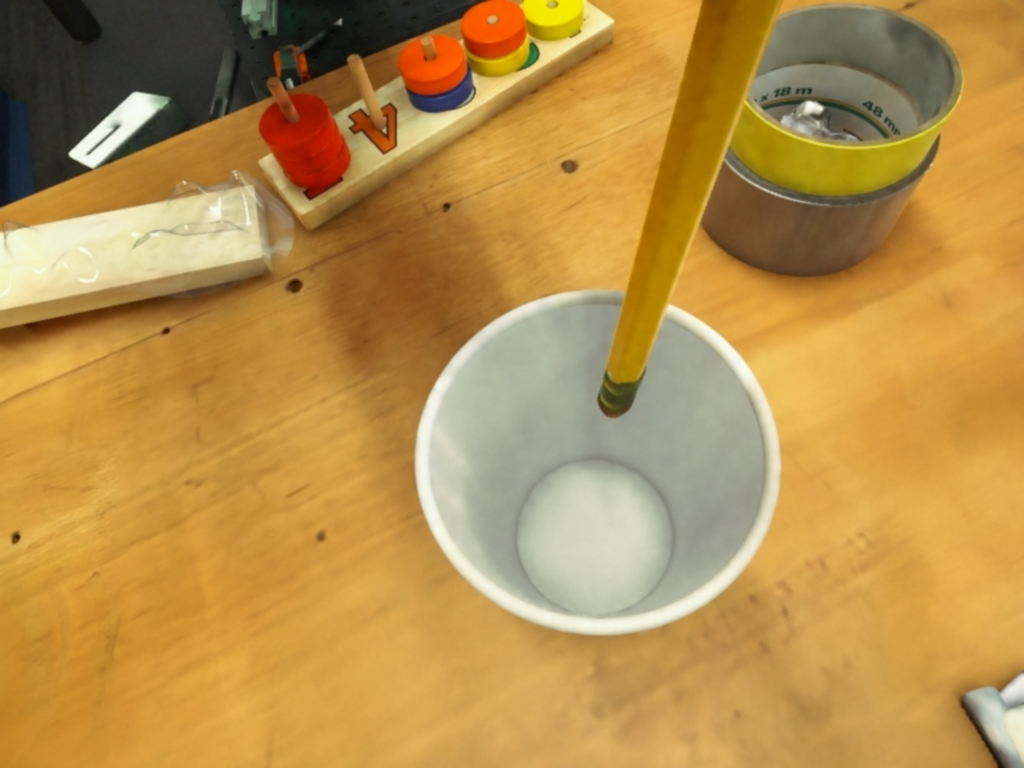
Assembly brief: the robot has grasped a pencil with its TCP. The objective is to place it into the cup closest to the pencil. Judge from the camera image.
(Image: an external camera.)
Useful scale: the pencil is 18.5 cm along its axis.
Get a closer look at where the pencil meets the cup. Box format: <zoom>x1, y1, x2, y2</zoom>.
<zoom>350, 148, 970, 768</zoom>
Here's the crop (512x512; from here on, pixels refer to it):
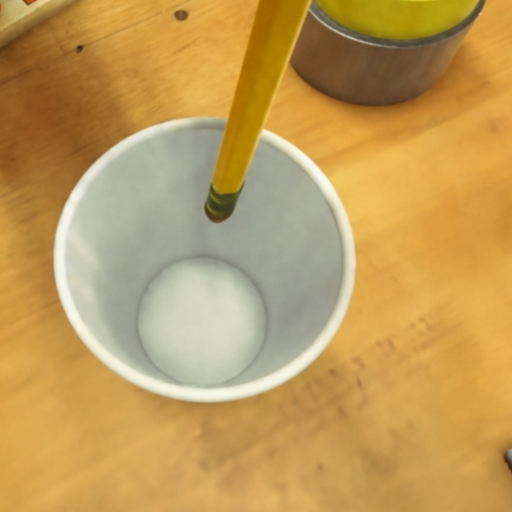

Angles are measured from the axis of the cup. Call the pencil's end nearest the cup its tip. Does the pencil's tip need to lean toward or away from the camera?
It needs to lean away from the camera.

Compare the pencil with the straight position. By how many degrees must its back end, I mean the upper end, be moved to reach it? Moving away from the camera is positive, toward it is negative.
-2°

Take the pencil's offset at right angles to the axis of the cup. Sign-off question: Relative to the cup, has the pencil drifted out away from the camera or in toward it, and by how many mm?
Out away from the camera, 5 mm

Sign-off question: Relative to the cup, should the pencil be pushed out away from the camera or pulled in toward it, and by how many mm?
In toward the camera, 5 mm

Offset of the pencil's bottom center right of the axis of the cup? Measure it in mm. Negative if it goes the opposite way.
5

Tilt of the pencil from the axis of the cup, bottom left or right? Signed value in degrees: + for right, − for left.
-7
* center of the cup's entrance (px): [198, 240]
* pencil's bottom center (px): [218, 213]
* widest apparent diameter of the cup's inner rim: 283 px
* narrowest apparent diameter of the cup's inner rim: 265 px
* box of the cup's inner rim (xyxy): [63, 122, 344, 388]
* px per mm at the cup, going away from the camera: 3.2
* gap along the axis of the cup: 8 mm
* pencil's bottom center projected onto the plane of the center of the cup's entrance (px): [217, 224]
